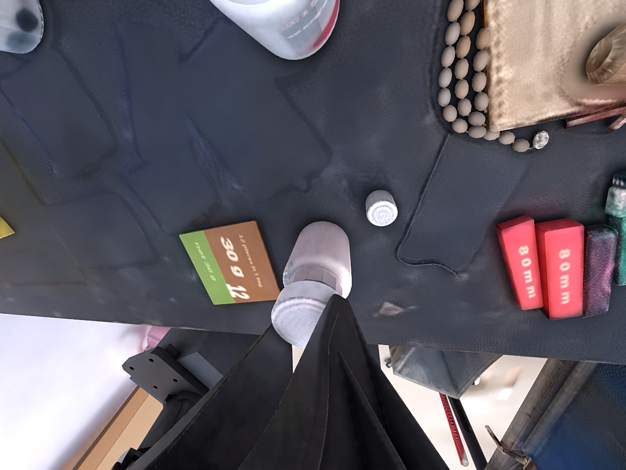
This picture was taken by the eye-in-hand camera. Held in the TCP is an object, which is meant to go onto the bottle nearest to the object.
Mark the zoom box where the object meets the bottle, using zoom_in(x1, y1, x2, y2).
zoom_in(260, 250, 360, 350)
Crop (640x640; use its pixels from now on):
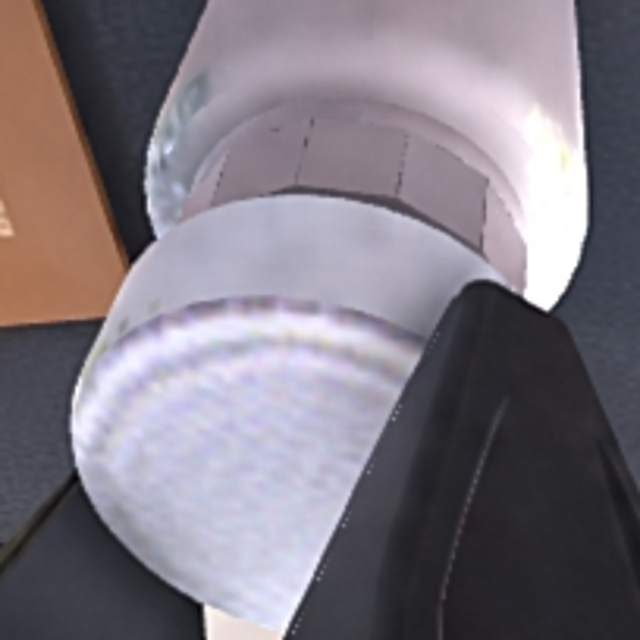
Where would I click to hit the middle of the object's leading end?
[333, 361]
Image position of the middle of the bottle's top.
[336, 338]
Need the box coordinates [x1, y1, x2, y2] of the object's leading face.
[117, 184, 558, 519]
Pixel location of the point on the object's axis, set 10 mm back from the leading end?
[310, 453]
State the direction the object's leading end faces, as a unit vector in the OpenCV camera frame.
[0.18, -0.46, 0.87]
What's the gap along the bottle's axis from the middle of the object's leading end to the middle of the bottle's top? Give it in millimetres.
3.1 mm
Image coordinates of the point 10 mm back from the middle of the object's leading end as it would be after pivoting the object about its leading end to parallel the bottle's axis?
[315, 453]
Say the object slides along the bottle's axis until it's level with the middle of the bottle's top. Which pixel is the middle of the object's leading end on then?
[338, 335]
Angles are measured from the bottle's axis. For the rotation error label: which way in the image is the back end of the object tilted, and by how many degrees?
Left, 2°
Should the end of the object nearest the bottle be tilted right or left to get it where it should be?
left
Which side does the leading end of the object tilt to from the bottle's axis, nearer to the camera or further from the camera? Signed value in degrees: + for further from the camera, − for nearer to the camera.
-1
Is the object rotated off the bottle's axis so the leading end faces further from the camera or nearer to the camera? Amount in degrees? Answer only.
nearer, 1°
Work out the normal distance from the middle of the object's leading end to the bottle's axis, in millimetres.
0.3 mm
